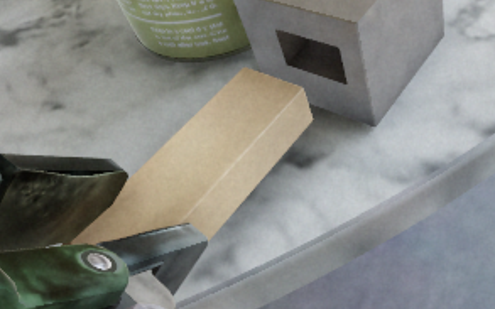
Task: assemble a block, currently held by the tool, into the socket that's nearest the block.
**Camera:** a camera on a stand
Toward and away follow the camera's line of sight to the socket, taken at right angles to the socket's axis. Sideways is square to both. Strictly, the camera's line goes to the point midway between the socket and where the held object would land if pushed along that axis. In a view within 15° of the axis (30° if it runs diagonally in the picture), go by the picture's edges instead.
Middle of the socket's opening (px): (311, 56)
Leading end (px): (279, 92)
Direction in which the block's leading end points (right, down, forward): [0.55, -0.68, 0.48]
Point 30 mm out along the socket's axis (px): (254, 118)
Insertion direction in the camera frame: [0.54, -0.70, 0.47]
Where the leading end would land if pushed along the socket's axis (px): (309, 59)
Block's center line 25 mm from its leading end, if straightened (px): (228, 147)
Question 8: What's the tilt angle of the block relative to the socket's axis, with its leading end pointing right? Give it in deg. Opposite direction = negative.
1
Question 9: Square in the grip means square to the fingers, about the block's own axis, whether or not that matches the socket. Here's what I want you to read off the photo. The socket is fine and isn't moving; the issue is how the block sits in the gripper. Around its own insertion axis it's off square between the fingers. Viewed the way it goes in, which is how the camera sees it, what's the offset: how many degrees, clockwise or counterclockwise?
20 degrees counterclockwise
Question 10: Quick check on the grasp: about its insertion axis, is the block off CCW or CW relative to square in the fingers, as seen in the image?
CCW
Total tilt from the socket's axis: 1 deg
